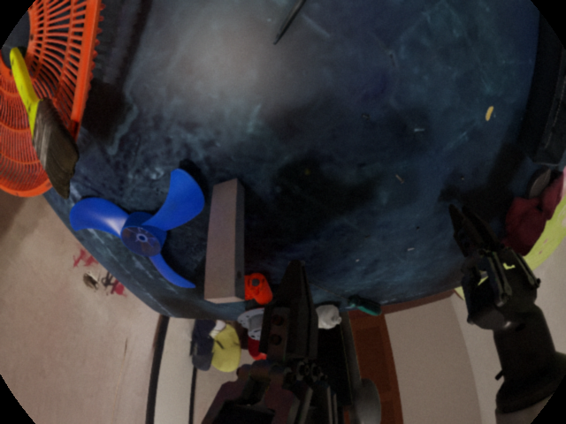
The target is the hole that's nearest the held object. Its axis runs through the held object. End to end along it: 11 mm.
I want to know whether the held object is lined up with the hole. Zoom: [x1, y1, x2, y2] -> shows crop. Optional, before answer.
[210, 220, 330, 340]
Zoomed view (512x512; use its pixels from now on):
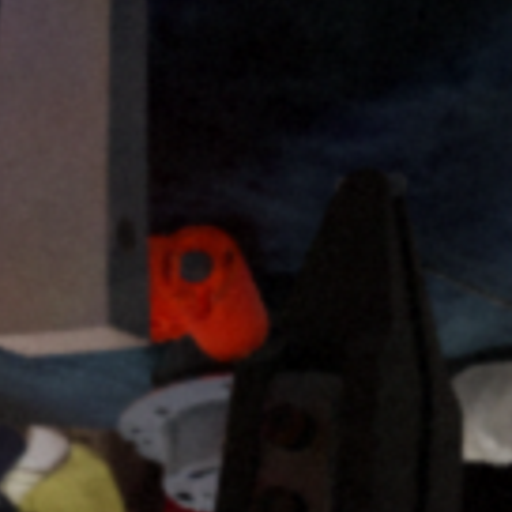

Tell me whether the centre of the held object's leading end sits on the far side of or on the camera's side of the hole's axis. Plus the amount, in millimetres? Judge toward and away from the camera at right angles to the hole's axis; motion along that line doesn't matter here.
Far side, 1.6 mm
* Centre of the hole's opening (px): (126, 236)
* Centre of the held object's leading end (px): (337, 200)
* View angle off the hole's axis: 64.8 degrees
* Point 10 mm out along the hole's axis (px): (184, 227)
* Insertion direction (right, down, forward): [-0.95, 0.23, 0.19]
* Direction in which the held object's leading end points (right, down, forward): [-0.93, 0.31, 0.18]
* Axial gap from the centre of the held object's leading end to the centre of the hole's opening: 34.3 mm
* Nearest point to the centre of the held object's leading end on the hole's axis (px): (335, 202)
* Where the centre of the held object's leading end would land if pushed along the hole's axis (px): (130, 235)
